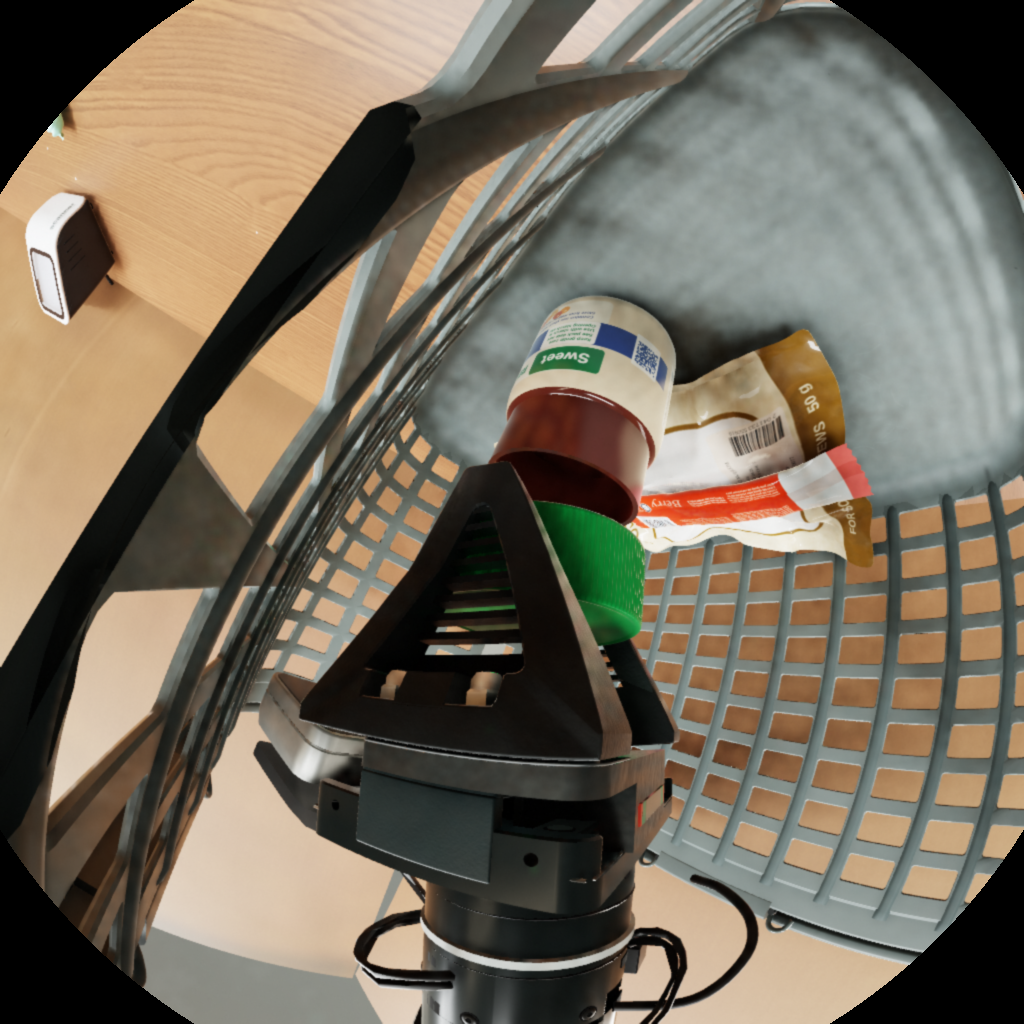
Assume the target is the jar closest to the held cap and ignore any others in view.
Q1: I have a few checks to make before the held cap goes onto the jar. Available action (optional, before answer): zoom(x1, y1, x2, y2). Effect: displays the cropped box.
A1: zoom(330, 290, 740, 700)
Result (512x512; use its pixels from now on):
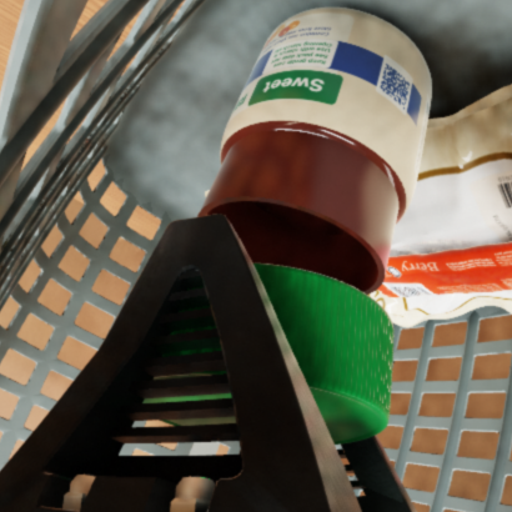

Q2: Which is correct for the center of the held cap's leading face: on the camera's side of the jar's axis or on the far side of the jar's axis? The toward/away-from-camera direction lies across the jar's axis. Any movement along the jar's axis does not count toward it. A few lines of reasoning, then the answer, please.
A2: Leading end at (264, 328), jar at (288, 255)
Gap along the axis ≈ 26.1 mm
Pushed straight on, it lands at (294, 245)
Its miss has a component of 11.9 px towards the camera
Scale that way ≈ 1.48 px/mm
Offset = 11.9 / 1.48 = 8.0 mm
Answer: camera's side

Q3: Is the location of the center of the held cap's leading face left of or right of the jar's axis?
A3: right

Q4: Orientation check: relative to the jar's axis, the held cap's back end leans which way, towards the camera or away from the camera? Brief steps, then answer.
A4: If it were straight, the held cap would be seen about 74° from end-on
It's seen about 66° from end-on
Its back end leans 74 - 66 = 8° towards the camera, so its leading end points away from the camera
Answer: towards
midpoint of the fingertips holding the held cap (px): (270, 291)
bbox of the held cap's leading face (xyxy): [138, 261, 393, 372]
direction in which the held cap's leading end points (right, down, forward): [0.14, -0.86, 0.48]
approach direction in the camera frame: [0.35, -0.87, 0.35]
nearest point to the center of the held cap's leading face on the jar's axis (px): (259, 335)
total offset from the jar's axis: 8.1 mm
